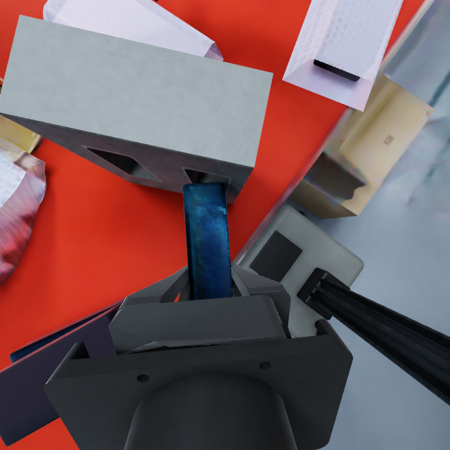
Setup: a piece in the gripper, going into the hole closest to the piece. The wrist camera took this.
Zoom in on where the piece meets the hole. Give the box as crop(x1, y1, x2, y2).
crop(140, 160, 320, 340)
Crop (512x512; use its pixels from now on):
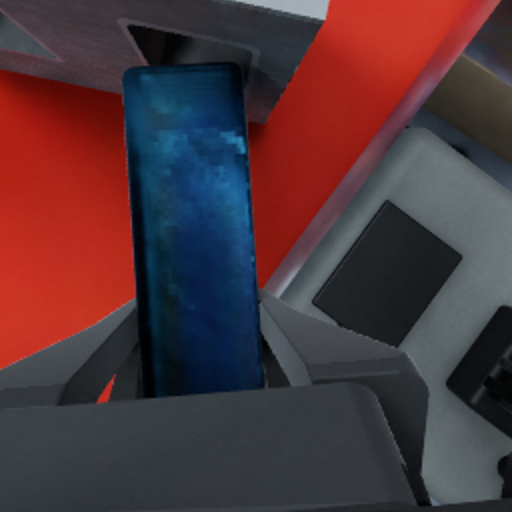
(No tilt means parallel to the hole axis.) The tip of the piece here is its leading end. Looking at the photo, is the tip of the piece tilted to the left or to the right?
To the left.
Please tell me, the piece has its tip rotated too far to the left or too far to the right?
Too far to the left.
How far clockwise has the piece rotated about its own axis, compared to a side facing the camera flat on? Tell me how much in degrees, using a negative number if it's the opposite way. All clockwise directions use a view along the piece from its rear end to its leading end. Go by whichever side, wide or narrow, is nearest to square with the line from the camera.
-2
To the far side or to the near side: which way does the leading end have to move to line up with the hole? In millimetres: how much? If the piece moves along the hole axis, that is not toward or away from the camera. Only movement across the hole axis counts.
Hard to tell from this view: probably between 13.0 mm to the near side and 0.0 mm. A closer look or another angle would help.
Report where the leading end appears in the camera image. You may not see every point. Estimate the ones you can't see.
(187, 85)
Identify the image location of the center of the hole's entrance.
(196, 68)
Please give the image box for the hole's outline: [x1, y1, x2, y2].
[123, 22, 253, 98]
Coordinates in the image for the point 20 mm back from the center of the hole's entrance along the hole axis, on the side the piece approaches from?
(183, 127)
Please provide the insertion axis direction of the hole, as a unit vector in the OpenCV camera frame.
[0.20, -0.98, 0.03]
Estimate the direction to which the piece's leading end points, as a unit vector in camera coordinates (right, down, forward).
[-0.07, -1.00, 0.00]
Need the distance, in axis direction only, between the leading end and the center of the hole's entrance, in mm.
5.8
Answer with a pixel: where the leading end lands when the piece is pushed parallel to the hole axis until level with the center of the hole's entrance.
(191, 69)
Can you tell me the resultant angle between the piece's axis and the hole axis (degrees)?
16
